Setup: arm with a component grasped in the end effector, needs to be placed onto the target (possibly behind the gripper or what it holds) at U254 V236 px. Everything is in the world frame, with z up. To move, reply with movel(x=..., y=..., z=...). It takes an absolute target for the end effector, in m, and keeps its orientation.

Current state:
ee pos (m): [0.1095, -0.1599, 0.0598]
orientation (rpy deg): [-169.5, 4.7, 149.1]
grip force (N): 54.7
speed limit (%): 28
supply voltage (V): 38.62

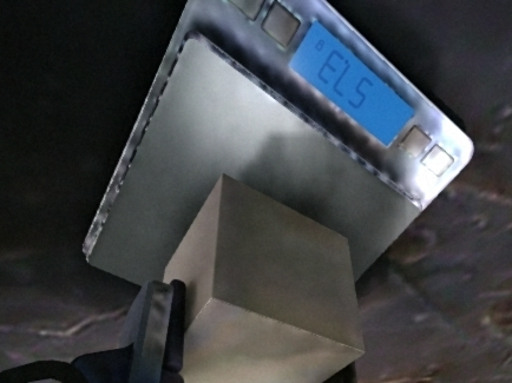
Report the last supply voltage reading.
38.62 V
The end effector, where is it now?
[0.1095, -0.1599, 0.0598]
